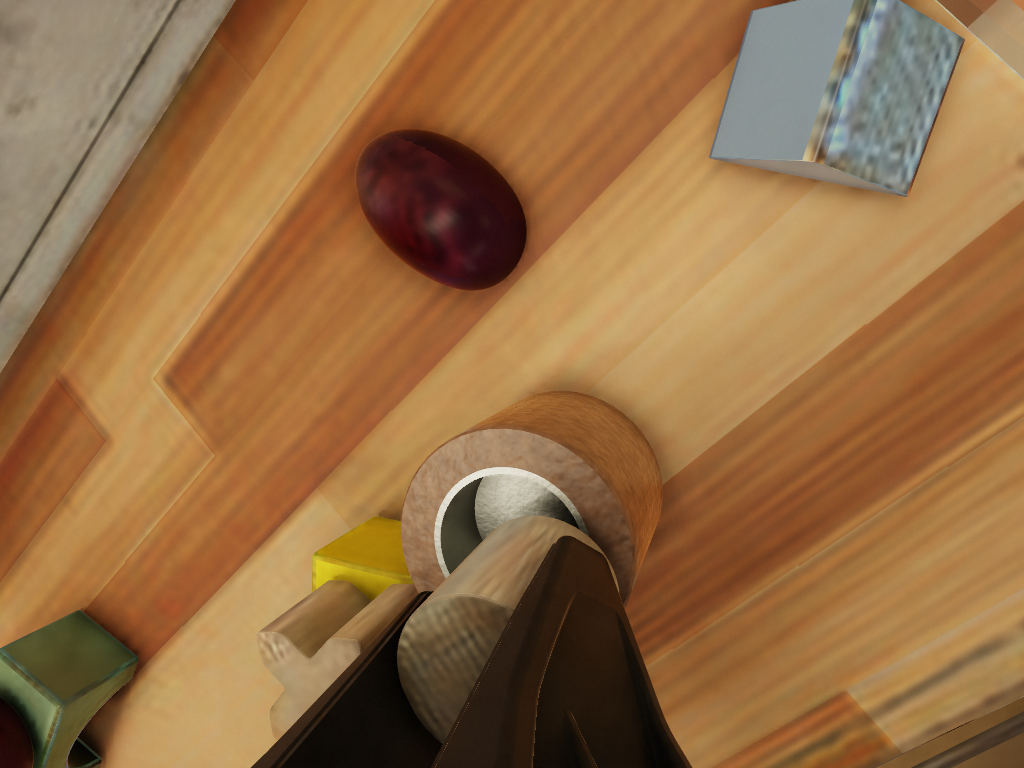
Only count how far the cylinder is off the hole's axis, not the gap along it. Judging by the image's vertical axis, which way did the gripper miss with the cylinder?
Down
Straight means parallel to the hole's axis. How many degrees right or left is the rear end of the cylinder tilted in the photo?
2° left.
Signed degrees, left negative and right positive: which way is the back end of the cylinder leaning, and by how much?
-2°
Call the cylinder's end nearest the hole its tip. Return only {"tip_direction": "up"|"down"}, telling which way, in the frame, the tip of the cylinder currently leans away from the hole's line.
{"tip_direction": "up"}
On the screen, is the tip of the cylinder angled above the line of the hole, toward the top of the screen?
Yes
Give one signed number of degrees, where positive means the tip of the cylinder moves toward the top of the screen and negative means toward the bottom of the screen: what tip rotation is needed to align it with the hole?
-3
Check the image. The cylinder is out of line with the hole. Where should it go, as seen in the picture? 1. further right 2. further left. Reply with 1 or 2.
2
